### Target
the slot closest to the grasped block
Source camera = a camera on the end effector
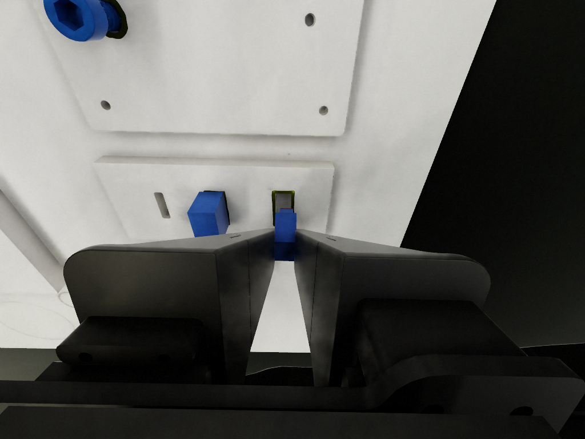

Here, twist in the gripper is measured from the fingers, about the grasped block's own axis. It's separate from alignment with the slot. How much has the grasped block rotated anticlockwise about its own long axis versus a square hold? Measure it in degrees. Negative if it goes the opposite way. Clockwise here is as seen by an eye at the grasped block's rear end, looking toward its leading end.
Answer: -1

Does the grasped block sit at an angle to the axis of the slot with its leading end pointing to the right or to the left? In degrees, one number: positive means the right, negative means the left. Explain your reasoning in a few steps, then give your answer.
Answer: Leading end at [285, 224]
20 mm back along its center line: [284, 244]
If it were straight, that would be at [284, 251]
The difference has a component of 0.4 px to the left
At about 2.17 px/mm, that's 0.4 / 2.17 = 0.2 mm
Its rear end leans asin(0.2 / 20) = 1° that way, so its leading end points to the right
So: 1

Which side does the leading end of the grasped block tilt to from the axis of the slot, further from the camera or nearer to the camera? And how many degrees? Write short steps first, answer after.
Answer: If it were straight, the grasped block would be seen about 39° from end-on
It's seen about 26° from end-on
Its rear end leans 39 - 26 = 13° nearer to the camera, so its leading end points further from the camera
So: Further, 13 deg

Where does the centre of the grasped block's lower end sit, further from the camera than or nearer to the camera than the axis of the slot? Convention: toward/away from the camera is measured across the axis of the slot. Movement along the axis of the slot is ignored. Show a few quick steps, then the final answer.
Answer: Leading end at [285, 224], slot at [283, 209]
Gap along the axis ≈ 7.4 mm
Pushed straight in, it lands at [286, 215]
Its miss has a component of 6.0 px further from the camera
Scale that way ≈ 1.47 px/mm
Offset = 6.0 / 1.47 = 4.1 mm
So: Further

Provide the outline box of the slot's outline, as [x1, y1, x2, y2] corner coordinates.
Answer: [274, 193, 291, 224]

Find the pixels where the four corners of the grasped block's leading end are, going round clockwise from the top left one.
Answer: [280, 207], [293, 208], [291, 240], [279, 239]

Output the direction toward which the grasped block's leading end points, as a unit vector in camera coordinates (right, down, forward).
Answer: [0.00, -0.43, 0.90]
